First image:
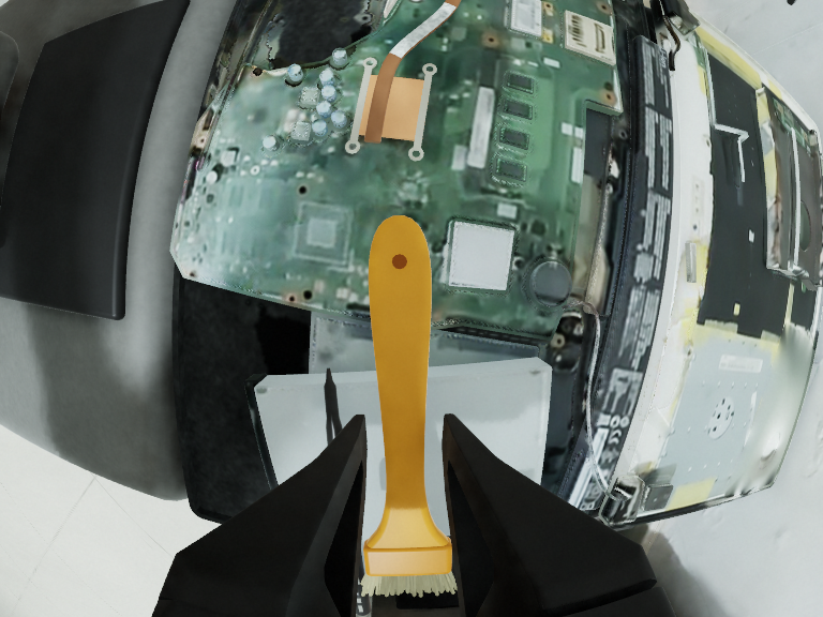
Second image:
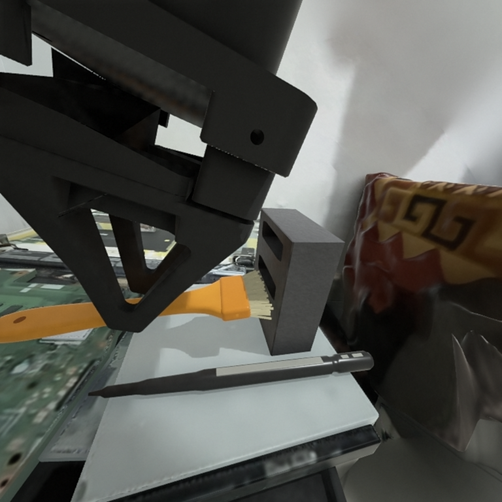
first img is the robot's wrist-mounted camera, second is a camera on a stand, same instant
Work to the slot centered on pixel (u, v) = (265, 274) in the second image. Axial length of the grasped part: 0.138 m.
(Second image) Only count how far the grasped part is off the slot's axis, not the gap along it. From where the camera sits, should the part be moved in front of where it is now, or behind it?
behind

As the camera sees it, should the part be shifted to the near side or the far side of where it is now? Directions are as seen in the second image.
the far side
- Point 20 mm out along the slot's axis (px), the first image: x=446, y=566

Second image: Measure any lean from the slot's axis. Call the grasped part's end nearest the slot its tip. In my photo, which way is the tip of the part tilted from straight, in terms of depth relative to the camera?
Toward the camera
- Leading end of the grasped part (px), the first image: x=409, y=591
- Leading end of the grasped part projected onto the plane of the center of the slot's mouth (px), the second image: x=271, y=290
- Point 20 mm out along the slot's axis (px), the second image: x=234, y=275
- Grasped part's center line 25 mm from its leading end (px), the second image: x=222, y=297
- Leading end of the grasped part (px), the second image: x=265, y=291

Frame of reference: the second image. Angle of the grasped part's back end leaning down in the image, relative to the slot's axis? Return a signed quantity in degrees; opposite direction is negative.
5

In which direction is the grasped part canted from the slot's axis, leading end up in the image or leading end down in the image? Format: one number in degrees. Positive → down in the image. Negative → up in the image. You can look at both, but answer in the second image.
-5
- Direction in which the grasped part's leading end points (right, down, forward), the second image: [0.99, -0.10, 0.13]
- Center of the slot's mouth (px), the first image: x=446, y=597
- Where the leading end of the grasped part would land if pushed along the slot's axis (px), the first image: x=410, y=596
